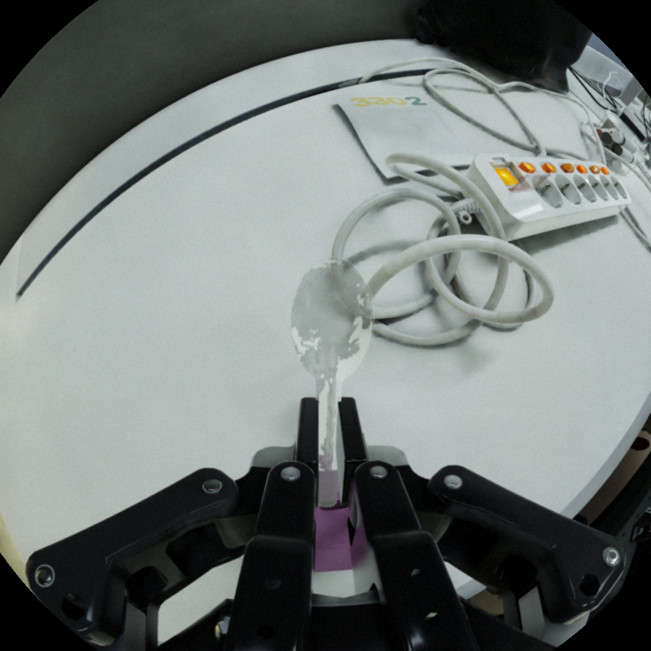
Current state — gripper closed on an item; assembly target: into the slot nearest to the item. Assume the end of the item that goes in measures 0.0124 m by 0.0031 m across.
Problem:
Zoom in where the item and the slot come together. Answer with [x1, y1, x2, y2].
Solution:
[260, 430, 360, 530]
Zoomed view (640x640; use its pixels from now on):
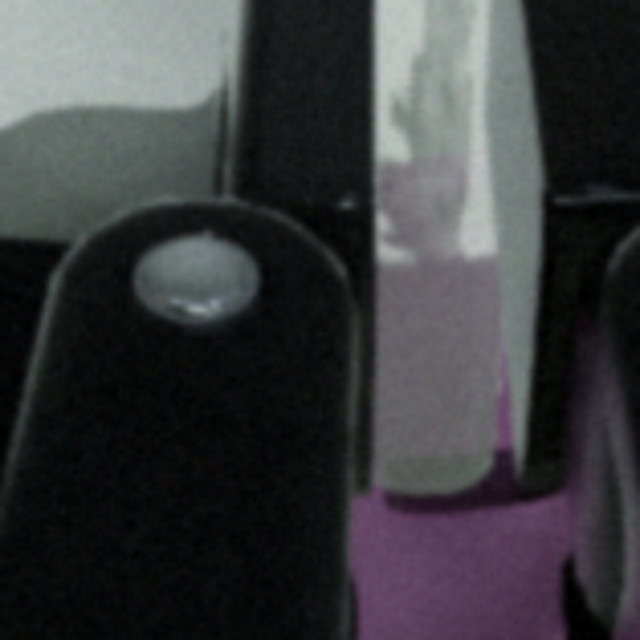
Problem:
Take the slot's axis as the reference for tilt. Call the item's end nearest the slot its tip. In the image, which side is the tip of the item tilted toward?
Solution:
Left
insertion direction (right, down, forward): [0.20, 0.93, 0.29]
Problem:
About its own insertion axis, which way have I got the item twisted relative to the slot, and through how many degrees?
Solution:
Clockwise, through 7 degrees.
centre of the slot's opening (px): (478, 480)
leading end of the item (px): (412, 485)
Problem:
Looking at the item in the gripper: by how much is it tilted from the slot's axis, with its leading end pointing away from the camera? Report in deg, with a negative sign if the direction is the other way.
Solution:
4
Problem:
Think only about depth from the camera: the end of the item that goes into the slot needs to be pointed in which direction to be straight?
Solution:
Toward the camera
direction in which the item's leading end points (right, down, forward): [-0.03, 0.95, 0.30]
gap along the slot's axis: 1 mm
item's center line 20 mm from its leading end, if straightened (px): (356, 341)
